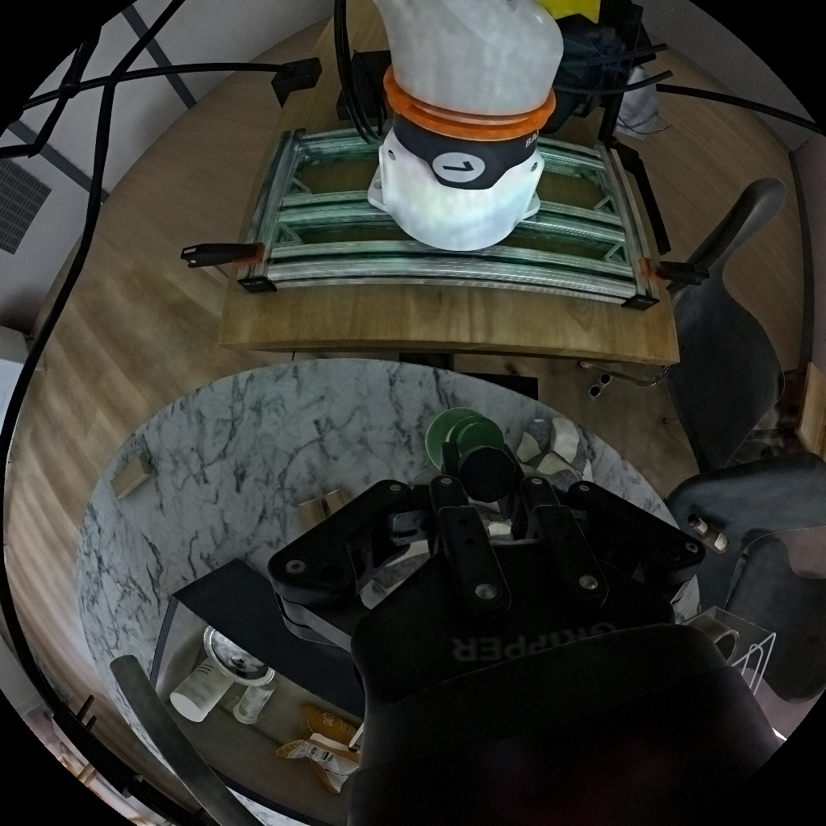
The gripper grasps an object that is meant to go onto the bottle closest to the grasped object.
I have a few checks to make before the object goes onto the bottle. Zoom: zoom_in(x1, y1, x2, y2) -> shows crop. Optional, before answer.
zoom_in(380, 370, 540, 530)
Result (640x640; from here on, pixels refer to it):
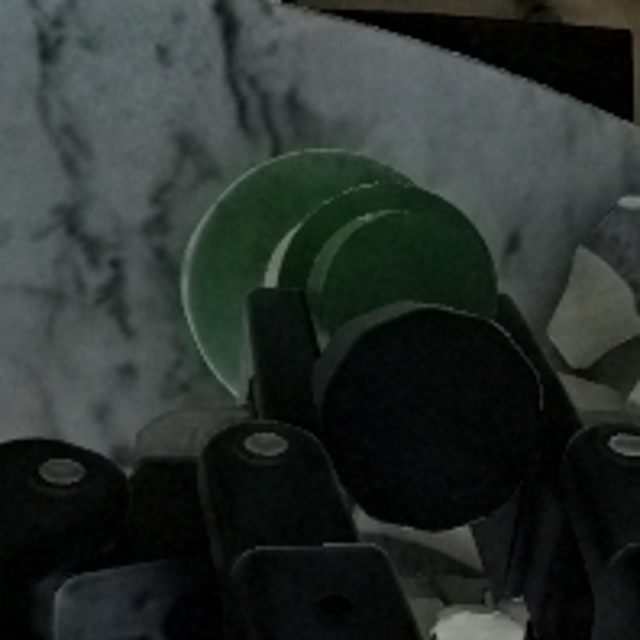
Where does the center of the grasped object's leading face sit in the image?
(407, 406)
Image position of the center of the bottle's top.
(411, 299)
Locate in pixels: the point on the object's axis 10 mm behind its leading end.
(424, 418)
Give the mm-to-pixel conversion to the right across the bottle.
8.8
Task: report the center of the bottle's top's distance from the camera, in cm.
15.4 cm
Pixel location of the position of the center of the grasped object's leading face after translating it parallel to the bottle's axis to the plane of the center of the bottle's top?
(397, 401)
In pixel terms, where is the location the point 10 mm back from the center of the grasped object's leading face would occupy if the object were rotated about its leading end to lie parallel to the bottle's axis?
(424, 416)
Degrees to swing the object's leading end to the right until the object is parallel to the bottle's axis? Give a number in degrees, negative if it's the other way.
0
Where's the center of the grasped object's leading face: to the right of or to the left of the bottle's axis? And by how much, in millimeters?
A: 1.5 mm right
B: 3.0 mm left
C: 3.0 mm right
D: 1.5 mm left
D
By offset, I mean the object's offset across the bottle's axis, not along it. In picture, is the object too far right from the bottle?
No
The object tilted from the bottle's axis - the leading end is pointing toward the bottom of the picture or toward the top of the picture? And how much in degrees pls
Up, 1°
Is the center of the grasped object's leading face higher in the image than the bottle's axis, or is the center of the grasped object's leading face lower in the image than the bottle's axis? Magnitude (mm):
Lower, 11.3 mm
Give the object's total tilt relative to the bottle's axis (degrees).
1°
